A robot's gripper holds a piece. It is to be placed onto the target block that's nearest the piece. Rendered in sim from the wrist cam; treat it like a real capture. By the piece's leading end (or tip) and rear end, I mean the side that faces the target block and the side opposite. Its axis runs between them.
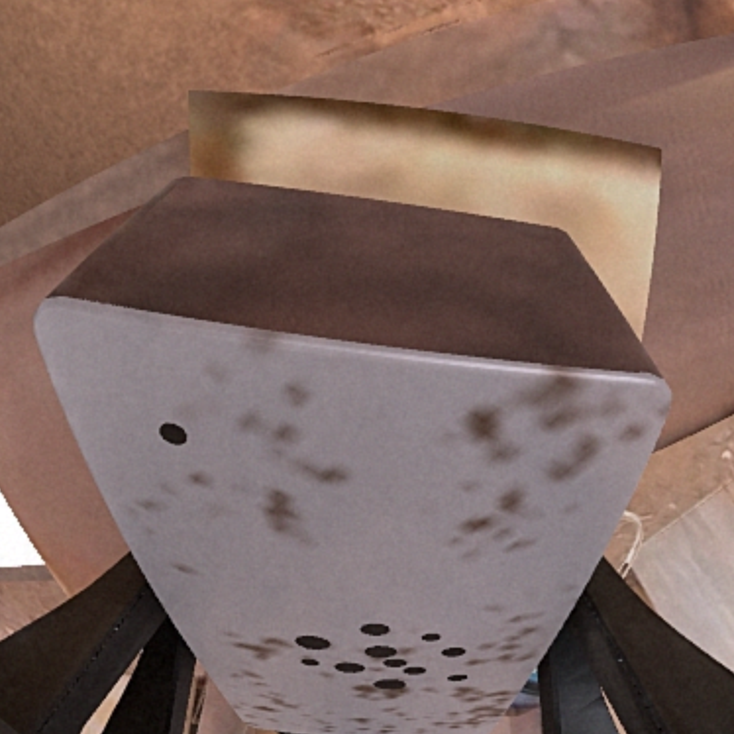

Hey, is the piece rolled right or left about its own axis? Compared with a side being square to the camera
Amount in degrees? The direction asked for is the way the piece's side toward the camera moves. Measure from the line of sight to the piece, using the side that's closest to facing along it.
2° left
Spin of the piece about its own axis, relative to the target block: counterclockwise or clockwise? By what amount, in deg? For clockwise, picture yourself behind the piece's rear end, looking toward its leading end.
1° clockwise
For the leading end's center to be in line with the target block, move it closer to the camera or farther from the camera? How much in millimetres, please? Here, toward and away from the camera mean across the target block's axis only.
6.7 mm closer
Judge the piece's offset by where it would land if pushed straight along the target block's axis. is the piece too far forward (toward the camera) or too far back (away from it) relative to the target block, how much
too far back, 6.7 mm
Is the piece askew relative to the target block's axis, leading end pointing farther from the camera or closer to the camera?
closer
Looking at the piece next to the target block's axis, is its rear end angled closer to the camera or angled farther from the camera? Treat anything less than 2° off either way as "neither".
farther
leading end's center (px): [368, 491]
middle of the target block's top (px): [422, 423]
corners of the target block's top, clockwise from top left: [187, 97], [663, 109], [574, 615], [243, 615]
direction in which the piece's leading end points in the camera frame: [0.02, -0.46, 0.89]
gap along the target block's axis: 16.6 mm
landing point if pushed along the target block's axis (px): [371, 448]
